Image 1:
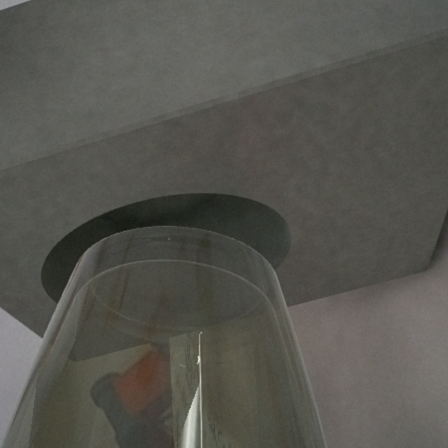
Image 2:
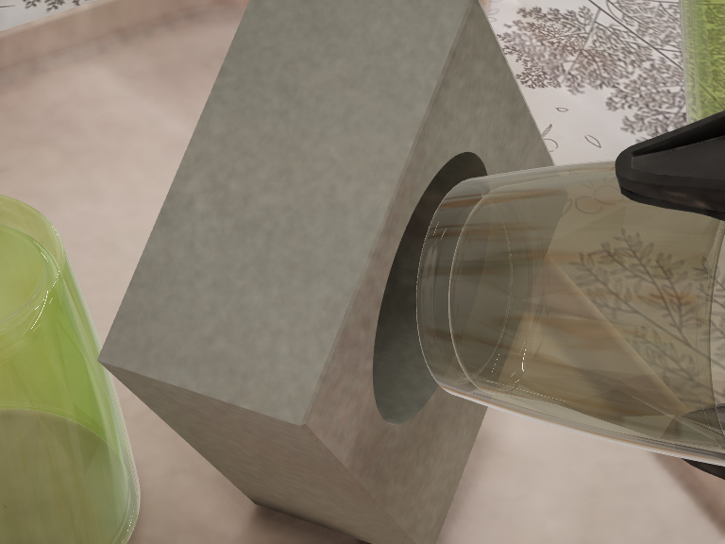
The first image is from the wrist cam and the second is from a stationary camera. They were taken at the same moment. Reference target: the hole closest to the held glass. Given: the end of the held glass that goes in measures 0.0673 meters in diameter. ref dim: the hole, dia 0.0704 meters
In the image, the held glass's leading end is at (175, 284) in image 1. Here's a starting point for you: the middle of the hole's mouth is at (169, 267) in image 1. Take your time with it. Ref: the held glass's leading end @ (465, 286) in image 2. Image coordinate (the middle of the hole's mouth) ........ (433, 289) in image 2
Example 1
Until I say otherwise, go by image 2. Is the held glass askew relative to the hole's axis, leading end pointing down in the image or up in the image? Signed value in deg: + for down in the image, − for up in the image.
10.8
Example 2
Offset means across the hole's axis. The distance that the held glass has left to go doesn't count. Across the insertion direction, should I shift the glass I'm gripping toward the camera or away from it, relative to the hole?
I should shift it toward the camera.
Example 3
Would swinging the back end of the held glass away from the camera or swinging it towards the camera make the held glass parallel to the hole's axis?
away
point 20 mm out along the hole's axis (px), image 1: (182, 336)
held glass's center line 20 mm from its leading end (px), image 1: (170, 357)
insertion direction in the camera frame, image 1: [-0.16, -0.76, 0.63]
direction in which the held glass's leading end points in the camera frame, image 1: [0.07, -0.72, 0.69]
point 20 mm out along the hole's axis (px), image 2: (507, 311)
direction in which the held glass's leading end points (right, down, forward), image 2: [-0.87, -0.06, 0.48]
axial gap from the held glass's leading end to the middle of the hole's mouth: 7.0 mm
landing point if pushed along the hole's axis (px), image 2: (439, 279)
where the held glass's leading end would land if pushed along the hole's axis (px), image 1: (171, 261)
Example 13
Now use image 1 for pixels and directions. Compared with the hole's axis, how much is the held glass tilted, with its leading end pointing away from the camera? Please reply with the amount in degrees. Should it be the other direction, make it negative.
6.2
